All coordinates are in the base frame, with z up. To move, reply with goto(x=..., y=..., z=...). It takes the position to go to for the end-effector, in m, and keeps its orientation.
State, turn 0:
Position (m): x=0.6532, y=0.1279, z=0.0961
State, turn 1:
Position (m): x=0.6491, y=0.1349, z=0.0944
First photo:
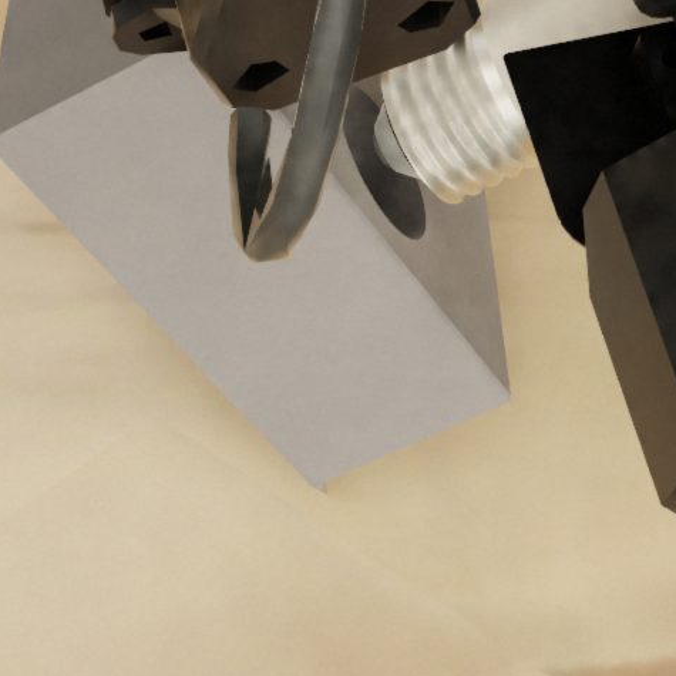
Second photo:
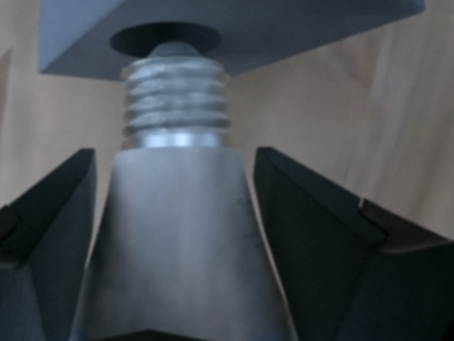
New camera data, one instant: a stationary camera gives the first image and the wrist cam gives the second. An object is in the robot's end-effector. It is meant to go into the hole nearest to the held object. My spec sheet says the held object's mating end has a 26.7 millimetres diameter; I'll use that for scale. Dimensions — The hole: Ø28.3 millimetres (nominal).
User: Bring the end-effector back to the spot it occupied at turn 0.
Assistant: goto(x=0.6532, y=0.1279, z=0.0961)
